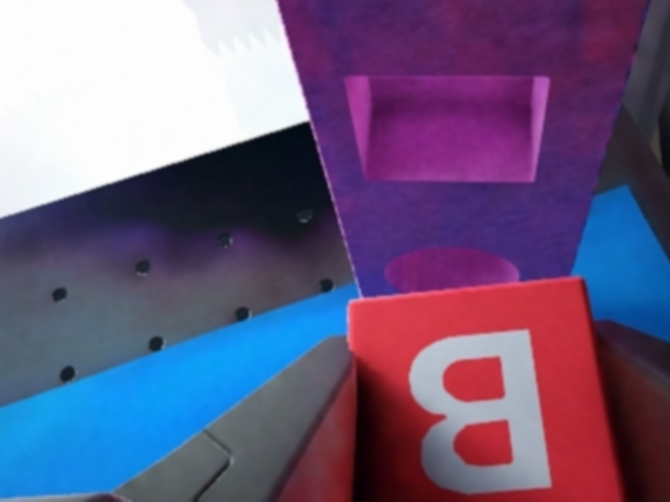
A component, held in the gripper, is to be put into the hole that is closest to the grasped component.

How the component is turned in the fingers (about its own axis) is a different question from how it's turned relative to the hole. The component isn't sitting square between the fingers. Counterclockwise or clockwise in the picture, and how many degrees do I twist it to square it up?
Clockwise, 6°

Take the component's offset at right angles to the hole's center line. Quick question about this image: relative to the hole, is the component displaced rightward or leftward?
It's displaced rightward.

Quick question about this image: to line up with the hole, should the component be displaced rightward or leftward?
It should be displaced leftward.

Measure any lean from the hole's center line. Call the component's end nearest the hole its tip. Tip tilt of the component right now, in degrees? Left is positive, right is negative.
+6°

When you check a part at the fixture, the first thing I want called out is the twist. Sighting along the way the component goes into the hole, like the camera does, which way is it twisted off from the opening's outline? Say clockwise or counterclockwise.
counterclockwise

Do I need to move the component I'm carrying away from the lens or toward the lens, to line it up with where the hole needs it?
I need to move it away from the lens.

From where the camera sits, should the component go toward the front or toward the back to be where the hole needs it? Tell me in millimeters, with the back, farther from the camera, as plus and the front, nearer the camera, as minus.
+4.5 mm

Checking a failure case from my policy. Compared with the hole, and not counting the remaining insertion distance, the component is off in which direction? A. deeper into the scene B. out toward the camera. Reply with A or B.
B
